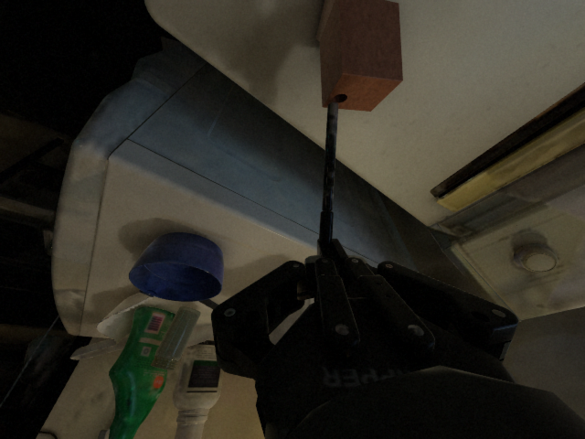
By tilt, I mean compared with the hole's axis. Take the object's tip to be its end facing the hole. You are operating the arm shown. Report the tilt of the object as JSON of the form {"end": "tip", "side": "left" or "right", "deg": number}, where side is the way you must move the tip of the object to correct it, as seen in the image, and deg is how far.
{"end": "tip", "side": "left", "deg": 6}
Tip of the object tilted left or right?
Right
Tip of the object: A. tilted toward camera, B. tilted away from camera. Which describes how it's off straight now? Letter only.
A
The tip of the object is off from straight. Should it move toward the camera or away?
away
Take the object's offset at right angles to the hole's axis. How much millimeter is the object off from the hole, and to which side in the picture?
5.3 mm to the left
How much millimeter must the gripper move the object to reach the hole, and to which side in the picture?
5.3 mm to the right
